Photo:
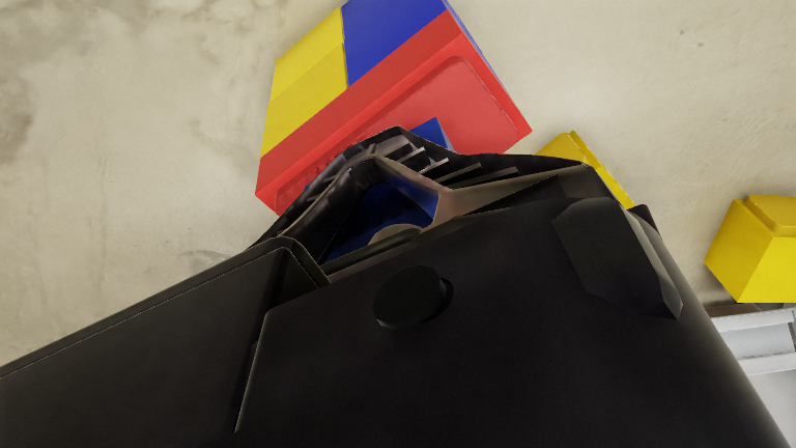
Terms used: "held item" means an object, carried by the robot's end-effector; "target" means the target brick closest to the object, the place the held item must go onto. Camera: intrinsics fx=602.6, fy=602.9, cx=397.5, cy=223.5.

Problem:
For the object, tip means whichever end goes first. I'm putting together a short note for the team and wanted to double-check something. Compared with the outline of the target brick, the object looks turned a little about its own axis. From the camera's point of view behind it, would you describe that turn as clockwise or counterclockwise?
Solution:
Clockwise
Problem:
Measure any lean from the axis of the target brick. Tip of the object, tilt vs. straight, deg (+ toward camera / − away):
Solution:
-3°
